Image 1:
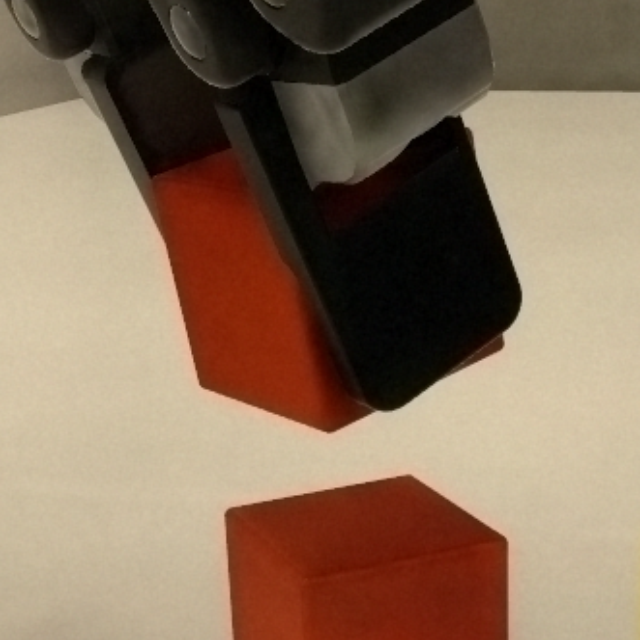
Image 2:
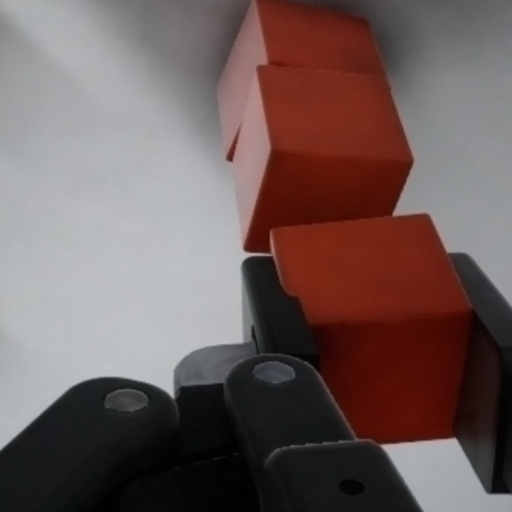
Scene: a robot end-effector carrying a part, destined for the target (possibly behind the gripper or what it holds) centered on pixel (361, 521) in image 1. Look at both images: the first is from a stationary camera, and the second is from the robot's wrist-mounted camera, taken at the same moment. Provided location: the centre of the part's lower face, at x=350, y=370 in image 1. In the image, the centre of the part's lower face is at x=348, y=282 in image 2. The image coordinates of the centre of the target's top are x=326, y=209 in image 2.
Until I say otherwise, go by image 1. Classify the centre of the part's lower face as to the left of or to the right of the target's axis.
Left
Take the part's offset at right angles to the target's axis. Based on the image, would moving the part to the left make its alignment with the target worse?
Yes
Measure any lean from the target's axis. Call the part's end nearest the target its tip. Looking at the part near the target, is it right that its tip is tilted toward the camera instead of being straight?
No
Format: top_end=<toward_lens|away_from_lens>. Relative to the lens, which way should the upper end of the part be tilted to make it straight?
top_end=away_from_lens
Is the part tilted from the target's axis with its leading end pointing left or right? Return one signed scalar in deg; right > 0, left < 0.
8
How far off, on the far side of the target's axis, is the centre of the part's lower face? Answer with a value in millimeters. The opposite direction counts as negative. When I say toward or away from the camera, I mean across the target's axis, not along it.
1
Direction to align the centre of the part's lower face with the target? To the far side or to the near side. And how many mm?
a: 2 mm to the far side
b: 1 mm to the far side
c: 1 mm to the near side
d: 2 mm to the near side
c
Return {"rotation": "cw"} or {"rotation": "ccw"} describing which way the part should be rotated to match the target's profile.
{"rotation": "cw"}
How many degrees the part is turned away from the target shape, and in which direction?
13° counterclockwise
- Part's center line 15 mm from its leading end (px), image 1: x=325, y=245
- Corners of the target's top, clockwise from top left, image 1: x=220, y=506, x=411, y=471, x=512, y=537, x=301, y=580
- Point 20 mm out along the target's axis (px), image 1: x=355, y=356
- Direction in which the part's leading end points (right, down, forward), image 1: [0.19, 0.88, 0.42]
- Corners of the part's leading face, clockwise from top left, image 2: x=269, y=226, x=429, y=210, x=422, y=333, x=275, y=347
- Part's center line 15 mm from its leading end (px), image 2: x=366, y=339
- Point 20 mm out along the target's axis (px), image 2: x=344, y=290
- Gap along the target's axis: 18 mm
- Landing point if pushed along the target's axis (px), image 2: x=331, y=208
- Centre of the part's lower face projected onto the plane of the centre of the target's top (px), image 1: x=355, y=519
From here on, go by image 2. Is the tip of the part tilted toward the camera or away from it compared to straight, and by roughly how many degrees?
Away from the camera, 10°
